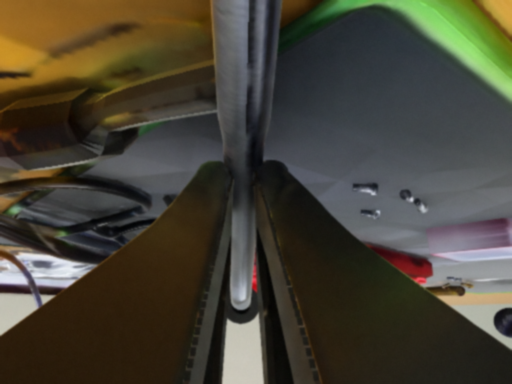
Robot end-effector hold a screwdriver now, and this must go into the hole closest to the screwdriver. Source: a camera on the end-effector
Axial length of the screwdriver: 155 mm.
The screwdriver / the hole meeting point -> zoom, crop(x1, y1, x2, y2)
crop(180, 240, 280, 340)
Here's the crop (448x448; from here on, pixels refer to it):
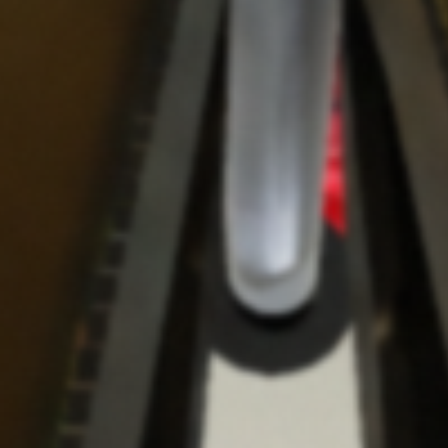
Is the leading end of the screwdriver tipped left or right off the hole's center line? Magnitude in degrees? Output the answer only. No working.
0.8° right
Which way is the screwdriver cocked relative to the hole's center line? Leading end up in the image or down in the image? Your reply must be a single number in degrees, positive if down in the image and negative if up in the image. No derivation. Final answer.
12.7
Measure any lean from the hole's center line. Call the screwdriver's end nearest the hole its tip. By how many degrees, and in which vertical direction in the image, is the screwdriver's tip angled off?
12.7° down
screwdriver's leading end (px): (272, 269)
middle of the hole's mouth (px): (273, 286)
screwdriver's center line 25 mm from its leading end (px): (274, 169)
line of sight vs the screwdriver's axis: 15.6°
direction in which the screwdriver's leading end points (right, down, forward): [-0.03, 0.48, 0.87]
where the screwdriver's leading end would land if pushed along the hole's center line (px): (268, 282)
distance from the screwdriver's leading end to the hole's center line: 1 mm
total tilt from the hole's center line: 12.7°
